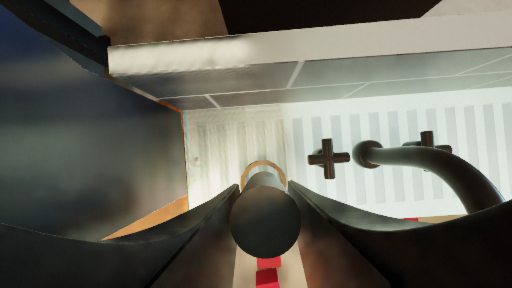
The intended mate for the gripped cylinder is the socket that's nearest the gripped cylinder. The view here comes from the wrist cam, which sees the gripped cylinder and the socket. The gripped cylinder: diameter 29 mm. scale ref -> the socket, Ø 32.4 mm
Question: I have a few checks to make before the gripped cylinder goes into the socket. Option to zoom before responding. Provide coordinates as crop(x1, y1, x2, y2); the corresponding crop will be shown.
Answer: crop(210, 130, 340, 260)
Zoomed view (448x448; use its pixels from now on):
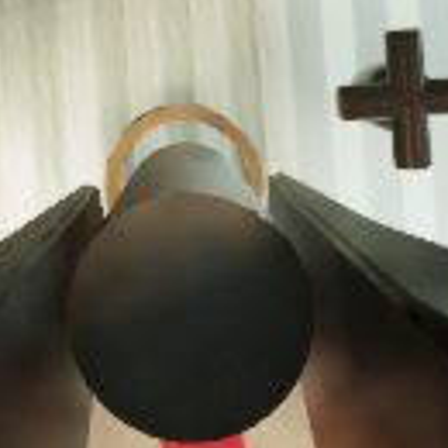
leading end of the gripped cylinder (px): (186, 202)
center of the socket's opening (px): (184, 185)
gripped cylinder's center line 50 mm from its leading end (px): (187, 246)
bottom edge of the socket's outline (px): (184, 251)
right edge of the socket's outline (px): (249, 185)
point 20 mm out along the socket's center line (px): (187, 201)
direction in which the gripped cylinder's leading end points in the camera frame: [0.03, 0.07, 1.00]
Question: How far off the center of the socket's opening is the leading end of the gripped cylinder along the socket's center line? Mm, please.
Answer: Can't tell exactly from nearly end-on: roughly 4 to 24 mm. A side view would settle it.
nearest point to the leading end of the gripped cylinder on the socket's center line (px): (185, 192)
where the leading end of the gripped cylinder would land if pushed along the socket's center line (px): (184, 195)
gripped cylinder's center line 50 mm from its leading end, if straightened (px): (196, 261)
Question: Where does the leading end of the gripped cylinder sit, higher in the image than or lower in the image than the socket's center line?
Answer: lower
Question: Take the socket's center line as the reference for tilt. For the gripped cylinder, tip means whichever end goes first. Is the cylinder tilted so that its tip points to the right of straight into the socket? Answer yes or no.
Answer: yes
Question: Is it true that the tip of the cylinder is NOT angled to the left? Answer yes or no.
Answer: yes
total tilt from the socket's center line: 3°
